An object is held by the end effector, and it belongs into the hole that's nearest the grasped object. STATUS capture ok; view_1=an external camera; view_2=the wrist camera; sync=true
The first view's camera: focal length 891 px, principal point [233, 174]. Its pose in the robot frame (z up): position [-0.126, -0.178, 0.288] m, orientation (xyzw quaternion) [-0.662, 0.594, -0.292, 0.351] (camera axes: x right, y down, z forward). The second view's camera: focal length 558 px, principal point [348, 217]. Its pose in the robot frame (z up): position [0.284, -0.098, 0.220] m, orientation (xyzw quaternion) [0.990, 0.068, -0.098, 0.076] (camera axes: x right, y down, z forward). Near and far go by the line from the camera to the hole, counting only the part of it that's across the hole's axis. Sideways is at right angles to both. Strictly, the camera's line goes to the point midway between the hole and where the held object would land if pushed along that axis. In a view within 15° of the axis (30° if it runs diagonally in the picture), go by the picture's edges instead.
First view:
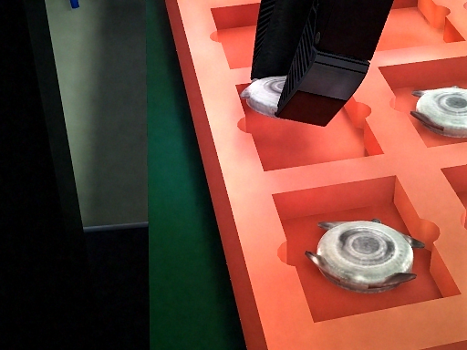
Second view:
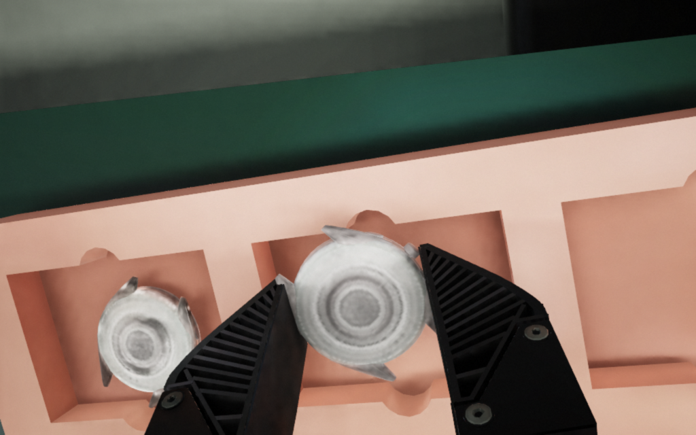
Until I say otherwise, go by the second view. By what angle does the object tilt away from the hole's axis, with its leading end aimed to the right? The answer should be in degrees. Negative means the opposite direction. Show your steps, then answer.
Leading end at [360, 295]
10 mm back along its center line: [359, 307]
If it were straight, that would be at [354, 304]
The difference has a component of 5.8 px to the right
At about 3.39 px/mm, that's 5.8 / 3.39 = 1.7 mm
Its tail end leans asin(1.7 / 10) = 10° that way, so its leading end points to the left
=> -10
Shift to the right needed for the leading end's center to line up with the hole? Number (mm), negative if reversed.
+10.6
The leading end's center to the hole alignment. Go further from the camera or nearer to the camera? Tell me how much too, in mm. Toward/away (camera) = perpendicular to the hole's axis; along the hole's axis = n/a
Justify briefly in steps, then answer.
The second view: leading end at [360, 295], hole at [387, 314]
The first view: leading end at [287, 105], hole at [305, 118]
Let g be the gap along the axis, d the offset away from the second view's camera, and s the offset to the right in the second view
s ≈ -10.6 mm
In the second view it looks -1.9 mm out along the axis: 0.33 g + 0.94 d + 0.08 s = -1.9
In the first view it looks 6.1 mm out along the axis: 0.85 g - 0.2 d + 0.49 s = 6.1
Solving: g = 12.0 mm, d = -5.3 mm
=> further, 5.3 mm
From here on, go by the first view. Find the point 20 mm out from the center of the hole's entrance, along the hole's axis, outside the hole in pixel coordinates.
[305, 84]
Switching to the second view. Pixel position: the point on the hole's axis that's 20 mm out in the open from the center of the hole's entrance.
[378, 335]
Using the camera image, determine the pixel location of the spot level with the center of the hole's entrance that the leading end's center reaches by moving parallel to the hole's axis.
[367, 285]
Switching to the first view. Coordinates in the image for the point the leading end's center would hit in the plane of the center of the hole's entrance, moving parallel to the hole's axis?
[287, 126]
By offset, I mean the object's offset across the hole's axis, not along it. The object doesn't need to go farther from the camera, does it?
Yes, it does.
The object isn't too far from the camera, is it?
No, it isn't.
